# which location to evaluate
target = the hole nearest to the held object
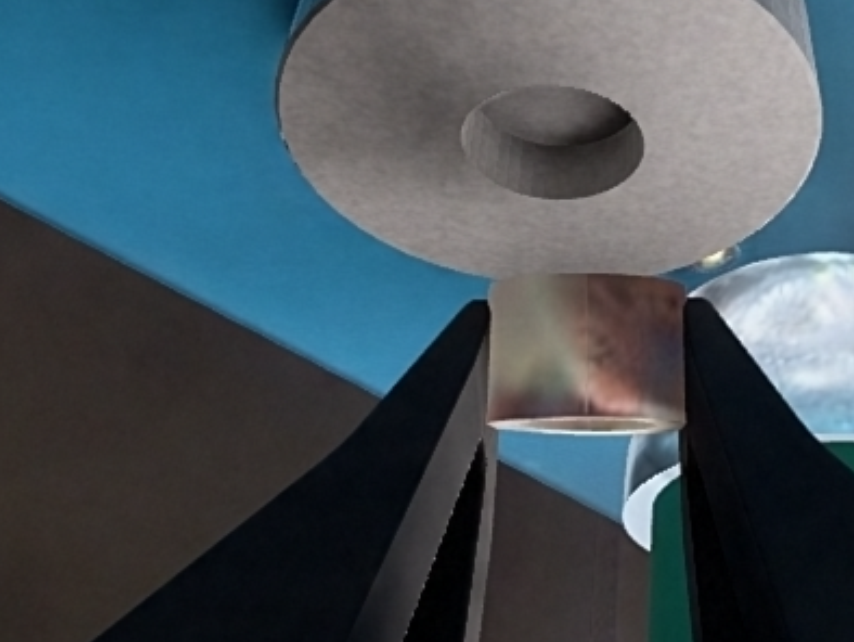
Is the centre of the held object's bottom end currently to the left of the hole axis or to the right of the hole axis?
Right
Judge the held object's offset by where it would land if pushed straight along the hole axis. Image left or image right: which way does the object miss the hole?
Image right
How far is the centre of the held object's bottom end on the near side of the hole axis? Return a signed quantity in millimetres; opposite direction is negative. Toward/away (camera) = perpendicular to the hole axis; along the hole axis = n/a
-0.4
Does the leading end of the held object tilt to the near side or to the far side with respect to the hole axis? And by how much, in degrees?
Near side, 22 degrees
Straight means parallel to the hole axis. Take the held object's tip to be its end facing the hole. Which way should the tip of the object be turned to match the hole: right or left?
Right
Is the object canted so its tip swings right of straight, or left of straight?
Left
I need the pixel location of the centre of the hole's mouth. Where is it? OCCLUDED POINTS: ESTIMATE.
(552, 146)
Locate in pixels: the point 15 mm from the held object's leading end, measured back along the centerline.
(585, 431)
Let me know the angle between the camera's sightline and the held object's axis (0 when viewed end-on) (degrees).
82 degrees
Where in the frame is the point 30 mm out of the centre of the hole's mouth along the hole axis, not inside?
(535, 371)
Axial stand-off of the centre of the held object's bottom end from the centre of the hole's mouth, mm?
19.8 mm
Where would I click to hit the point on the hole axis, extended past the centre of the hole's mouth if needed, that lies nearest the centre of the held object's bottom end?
(542, 285)
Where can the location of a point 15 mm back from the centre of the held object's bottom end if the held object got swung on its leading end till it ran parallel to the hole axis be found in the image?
(583, 418)
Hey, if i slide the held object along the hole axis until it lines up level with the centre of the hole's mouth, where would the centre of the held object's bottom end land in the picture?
(593, 150)
